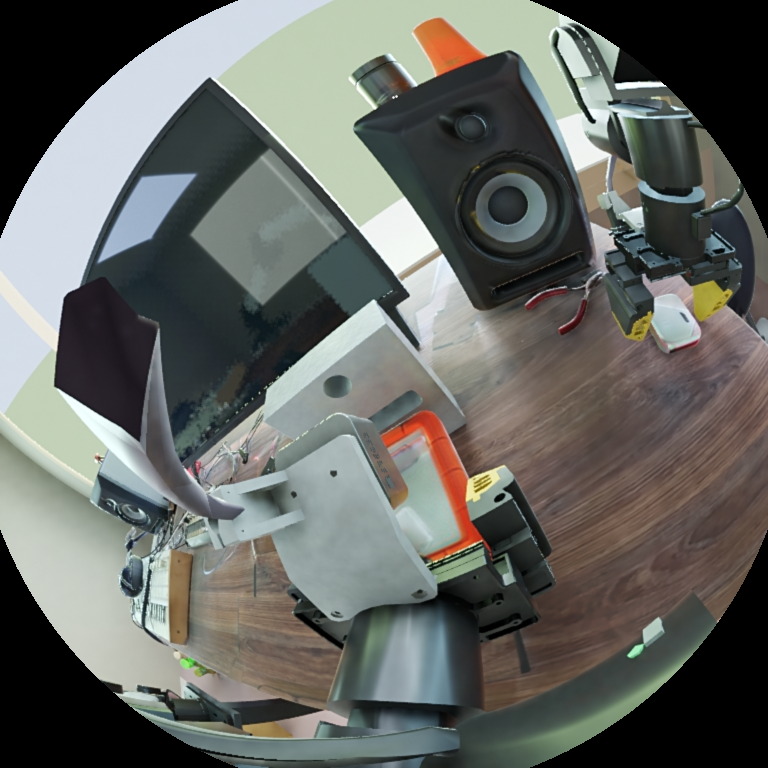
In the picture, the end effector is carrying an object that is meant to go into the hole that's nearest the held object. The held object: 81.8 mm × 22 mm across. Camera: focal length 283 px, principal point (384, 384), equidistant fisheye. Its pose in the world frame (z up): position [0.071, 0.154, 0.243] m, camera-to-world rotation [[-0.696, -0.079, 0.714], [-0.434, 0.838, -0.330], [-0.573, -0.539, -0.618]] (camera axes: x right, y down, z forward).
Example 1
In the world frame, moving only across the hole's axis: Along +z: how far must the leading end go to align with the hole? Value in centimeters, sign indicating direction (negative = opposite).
+0.8
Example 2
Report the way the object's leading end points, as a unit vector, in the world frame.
[0.74, -0.68, 0.00]
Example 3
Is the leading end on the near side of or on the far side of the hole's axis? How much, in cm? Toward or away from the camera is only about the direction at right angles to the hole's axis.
Far side, 0.6 cm
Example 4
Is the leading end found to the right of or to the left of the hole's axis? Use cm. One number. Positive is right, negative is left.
+0.8
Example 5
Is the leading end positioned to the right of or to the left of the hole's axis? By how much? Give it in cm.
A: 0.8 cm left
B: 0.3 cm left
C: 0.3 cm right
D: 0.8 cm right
D
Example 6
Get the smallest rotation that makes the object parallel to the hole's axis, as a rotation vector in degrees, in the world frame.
[0, 0, 0]
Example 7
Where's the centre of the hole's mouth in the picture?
(380, 421)
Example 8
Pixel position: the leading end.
(394, 434)
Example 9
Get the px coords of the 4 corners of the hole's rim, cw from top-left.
(337, 439), (411, 388), (424, 401), (353, 449)
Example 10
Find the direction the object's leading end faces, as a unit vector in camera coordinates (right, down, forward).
[-0.22, -0.63, 0.75]
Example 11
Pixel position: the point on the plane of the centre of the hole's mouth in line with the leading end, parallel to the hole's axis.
(390, 422)
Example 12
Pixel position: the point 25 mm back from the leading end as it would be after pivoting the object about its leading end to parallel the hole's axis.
(401, 457)
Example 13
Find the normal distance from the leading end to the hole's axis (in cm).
1.0 cm
